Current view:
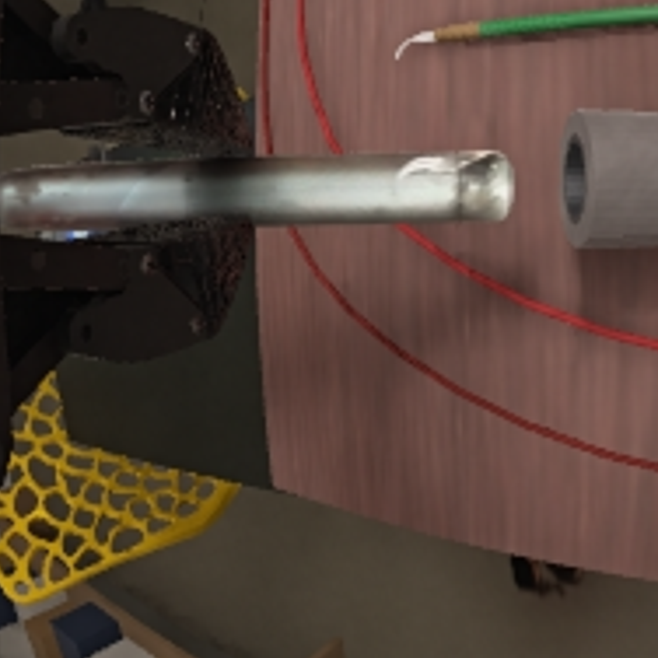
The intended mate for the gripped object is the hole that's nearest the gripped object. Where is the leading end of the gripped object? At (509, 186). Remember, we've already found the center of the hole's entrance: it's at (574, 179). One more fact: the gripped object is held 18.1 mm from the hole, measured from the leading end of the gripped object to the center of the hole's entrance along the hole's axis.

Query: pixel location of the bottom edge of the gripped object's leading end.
(509, 217)
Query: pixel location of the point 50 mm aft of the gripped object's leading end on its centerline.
(347, 189)
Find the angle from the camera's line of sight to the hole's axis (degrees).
75 degrees
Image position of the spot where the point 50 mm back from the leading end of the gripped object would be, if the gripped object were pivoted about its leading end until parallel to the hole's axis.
(347, 188)
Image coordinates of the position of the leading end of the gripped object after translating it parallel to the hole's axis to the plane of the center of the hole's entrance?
(565, 186)
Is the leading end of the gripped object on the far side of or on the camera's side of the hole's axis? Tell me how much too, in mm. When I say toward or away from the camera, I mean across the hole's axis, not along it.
Unclear from this view: probably between 4.0 mm to the far side and 21.0 mm to the far side. A closer look or another angle would help.
